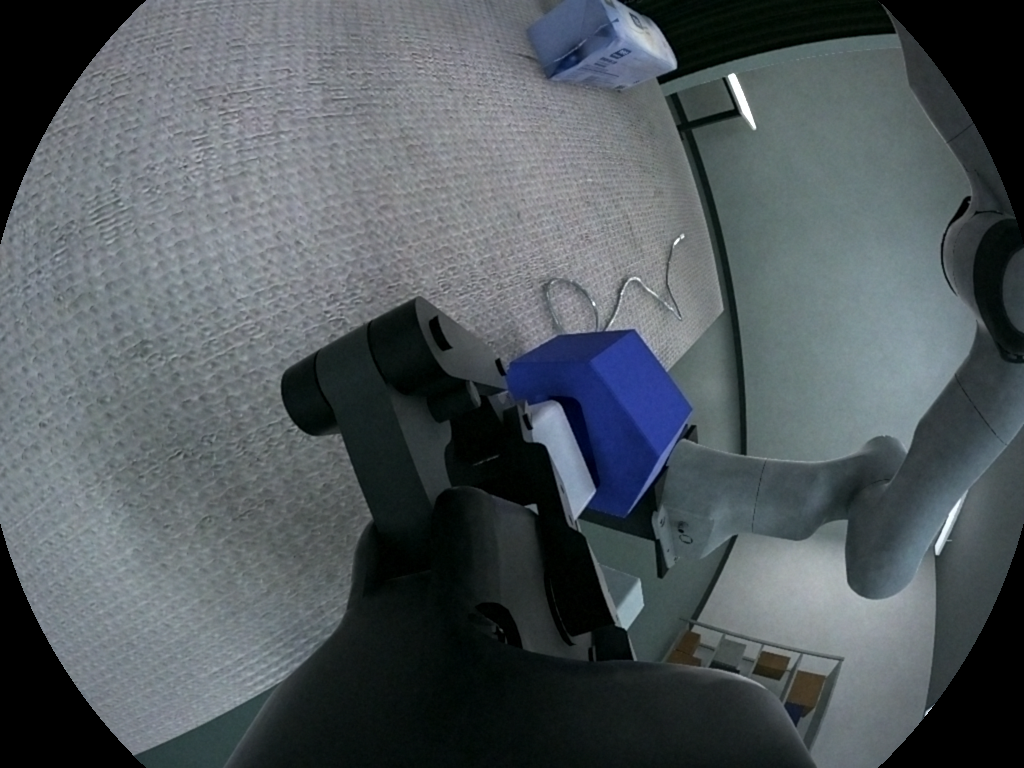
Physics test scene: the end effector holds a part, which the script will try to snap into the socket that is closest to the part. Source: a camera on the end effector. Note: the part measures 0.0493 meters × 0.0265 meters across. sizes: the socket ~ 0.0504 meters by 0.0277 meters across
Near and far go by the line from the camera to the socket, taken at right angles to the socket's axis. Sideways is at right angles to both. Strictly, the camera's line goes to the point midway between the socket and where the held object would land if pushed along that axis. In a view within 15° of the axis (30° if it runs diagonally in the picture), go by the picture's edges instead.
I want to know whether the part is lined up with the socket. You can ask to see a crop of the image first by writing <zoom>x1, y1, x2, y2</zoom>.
<zoom>450, 360, 620, 530</zoom>
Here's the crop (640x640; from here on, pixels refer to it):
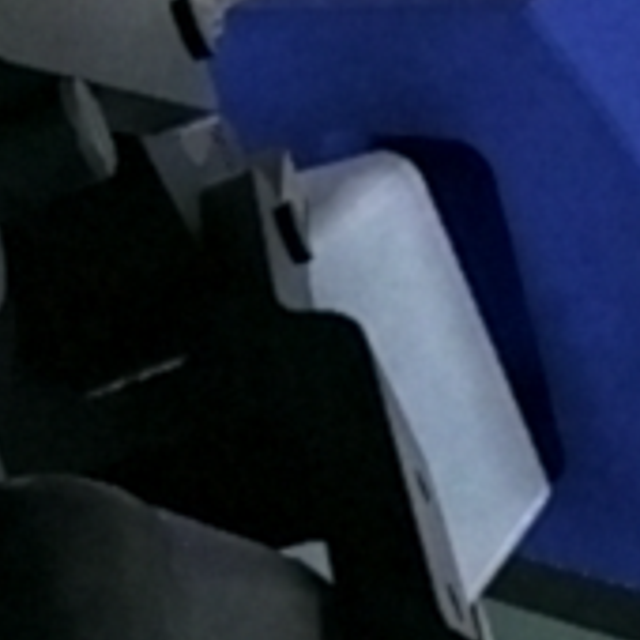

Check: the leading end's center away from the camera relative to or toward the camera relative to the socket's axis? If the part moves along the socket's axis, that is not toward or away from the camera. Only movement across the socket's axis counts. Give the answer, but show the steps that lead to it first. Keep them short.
Leading end at (397, 350), socket at (445, 312)
Gap along the axis ≈ 11.4 mm
Pushed straight in, it lands at (452, 301)
Its miss has a component of 12.7 px toward the camera
Scale that way ≈ 4.92 px/mm
Offset = 12.7 / 4.92 = 2.6 mm
Answer: toward

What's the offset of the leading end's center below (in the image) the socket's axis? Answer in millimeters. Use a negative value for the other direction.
-0.4

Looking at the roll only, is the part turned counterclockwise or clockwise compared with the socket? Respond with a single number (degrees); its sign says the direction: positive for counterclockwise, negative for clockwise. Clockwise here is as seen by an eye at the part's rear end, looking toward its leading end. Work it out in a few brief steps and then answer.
Across its leading end, its midline runs from (317, 167) to (469, 516)
Matched to the socket, that would run from (351, 163) to (436, 514)
So it's rolled about 11° counterclockwise
Answer: 11

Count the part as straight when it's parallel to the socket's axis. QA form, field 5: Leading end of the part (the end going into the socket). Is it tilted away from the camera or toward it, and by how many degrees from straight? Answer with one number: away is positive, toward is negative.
10°

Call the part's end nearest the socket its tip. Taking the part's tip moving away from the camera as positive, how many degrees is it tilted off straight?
10°

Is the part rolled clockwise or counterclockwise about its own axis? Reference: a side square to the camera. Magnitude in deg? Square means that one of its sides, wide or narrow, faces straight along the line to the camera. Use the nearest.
clockwise, 29 degrees
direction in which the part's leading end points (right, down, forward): [0.57, -0.36, 0.74]
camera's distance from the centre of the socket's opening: 17.6 cm
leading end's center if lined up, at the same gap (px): (390, 360)
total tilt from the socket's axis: 11 degrees
